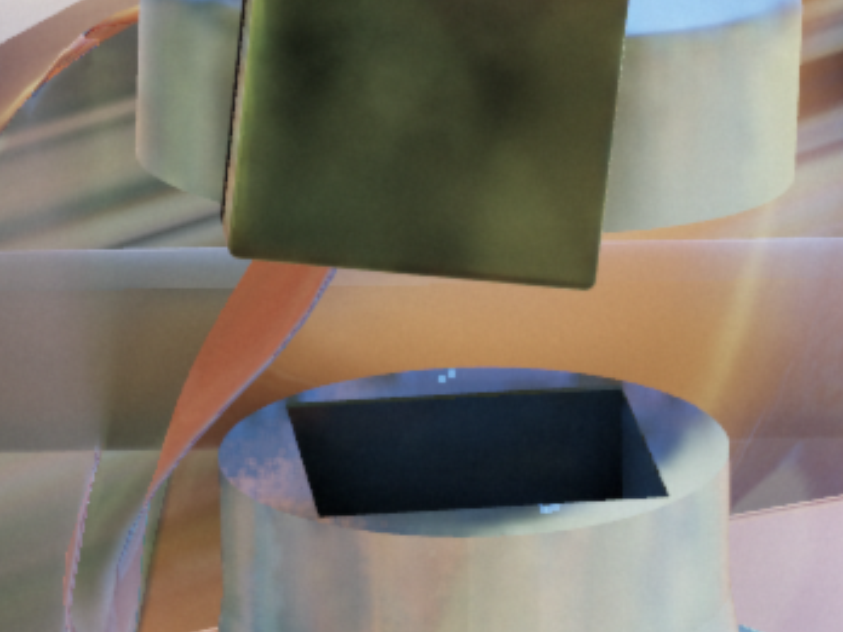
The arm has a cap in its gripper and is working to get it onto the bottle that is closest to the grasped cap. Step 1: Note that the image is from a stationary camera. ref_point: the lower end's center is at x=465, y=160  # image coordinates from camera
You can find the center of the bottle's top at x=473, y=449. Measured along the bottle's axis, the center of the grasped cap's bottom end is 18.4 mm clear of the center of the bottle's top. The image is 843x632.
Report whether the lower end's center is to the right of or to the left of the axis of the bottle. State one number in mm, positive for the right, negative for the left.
0
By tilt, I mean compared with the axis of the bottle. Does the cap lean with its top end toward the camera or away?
away
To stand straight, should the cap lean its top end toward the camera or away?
toward
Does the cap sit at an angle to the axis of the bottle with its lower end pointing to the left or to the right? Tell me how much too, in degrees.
3° left
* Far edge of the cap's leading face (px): x=462, y=91
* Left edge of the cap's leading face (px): x=136, y=149
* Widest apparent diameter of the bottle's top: 517 px
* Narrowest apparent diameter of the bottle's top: 171 px
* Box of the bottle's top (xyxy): [214, 366, 732, 537]
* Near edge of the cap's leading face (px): x=468, y=235
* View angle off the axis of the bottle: 71°
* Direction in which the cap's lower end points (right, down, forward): [-0.04, 0.97, 0.25]
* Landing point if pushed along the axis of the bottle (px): x=470, y=449
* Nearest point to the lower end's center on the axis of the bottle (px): x=468, y=159
